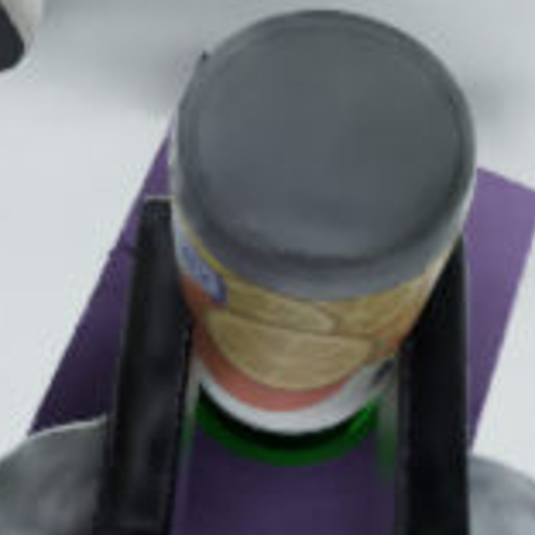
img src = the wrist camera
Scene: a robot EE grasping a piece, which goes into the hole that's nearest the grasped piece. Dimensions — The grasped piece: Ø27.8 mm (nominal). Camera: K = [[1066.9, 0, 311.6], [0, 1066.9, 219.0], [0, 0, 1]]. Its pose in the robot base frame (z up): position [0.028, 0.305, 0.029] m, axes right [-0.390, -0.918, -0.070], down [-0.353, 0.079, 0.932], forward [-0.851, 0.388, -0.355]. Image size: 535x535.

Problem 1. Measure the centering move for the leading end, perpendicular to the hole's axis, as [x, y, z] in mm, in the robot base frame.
[-0.4, -0.6, -0.1]

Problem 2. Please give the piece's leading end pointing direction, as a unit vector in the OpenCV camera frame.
[-0.08, 0.44, 0.90]

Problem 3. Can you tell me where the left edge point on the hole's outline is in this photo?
(181, 338)

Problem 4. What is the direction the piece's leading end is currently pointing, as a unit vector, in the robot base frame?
[-0.88, 0.46, 0.09]

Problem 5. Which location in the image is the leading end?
(290, 331)

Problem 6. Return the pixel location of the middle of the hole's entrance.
(288, 343)

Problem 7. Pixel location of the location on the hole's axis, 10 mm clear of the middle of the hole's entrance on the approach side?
(301, 324)

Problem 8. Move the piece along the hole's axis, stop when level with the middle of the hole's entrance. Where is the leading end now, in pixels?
(282, 343)

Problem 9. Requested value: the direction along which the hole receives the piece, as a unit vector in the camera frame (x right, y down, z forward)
[-0.19, 0.34, 0.92]

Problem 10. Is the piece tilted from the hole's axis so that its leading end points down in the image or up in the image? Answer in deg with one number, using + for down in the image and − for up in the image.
6

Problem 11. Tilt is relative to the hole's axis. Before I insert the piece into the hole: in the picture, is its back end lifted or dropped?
Lifted

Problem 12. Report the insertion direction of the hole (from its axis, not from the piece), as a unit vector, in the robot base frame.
[-0.83, 0.56, 0.00]

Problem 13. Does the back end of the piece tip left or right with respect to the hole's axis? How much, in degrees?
Left, 6 degrees

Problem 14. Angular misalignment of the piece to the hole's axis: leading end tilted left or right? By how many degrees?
Right, 6 degrees
